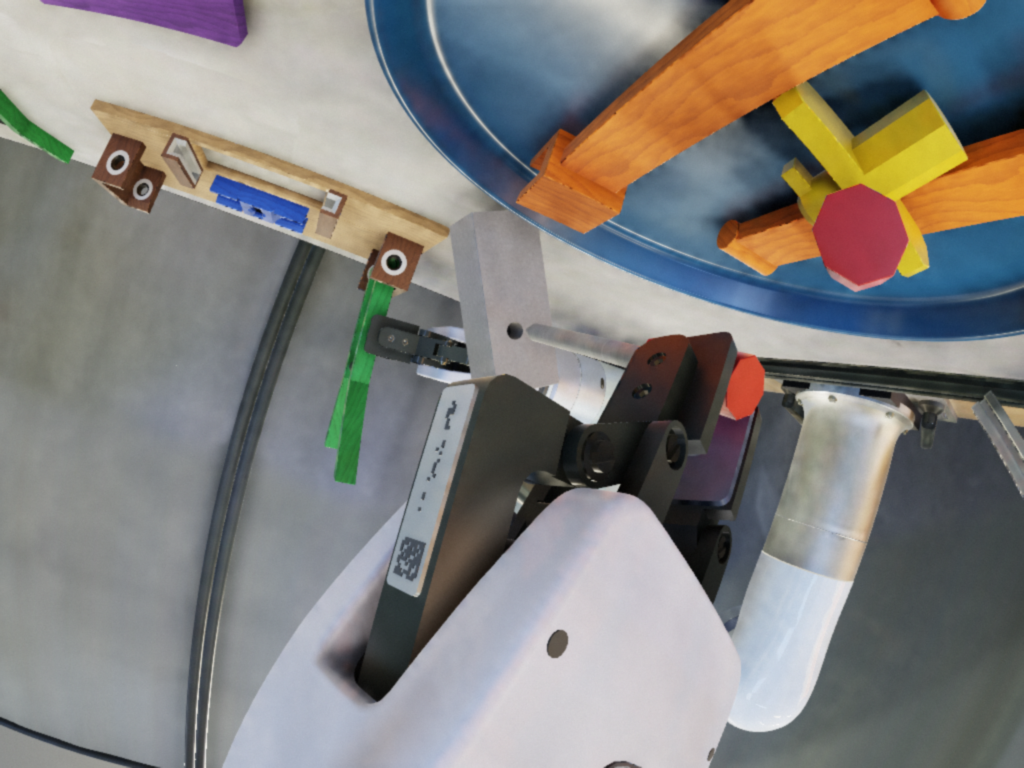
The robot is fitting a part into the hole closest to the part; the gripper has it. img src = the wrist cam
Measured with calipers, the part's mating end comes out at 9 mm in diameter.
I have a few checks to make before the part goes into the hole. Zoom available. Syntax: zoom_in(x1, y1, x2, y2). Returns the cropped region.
zoom_in(480, 270, 580, 370)
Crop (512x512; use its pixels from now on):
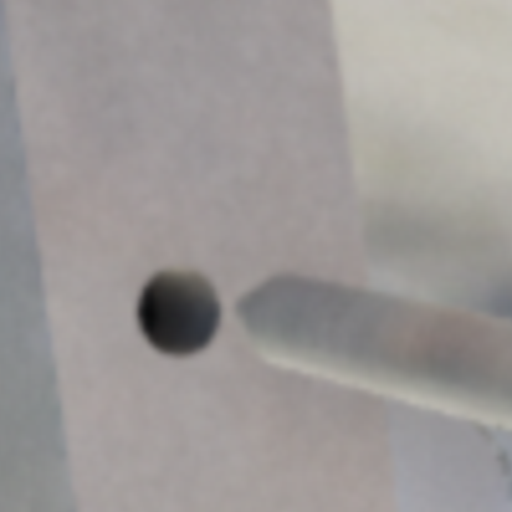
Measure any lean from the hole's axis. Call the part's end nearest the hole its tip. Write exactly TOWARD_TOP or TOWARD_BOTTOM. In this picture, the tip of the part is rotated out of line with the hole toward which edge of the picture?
TOWARD_TOP
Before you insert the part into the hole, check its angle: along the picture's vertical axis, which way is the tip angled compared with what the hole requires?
Up
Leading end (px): [249, 309]
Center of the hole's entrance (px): [179, 311]
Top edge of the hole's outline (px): [178, 265]
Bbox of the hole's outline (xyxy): [138, 266, 220, 356]
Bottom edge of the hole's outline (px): [180, 356]
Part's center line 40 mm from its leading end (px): [462, 362]
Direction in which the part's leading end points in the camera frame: [-0.43, -0.21, 0.88]
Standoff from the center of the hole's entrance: 20.3 mm
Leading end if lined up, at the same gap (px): [268, 309]
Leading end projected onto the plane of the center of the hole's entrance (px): [161, 311]
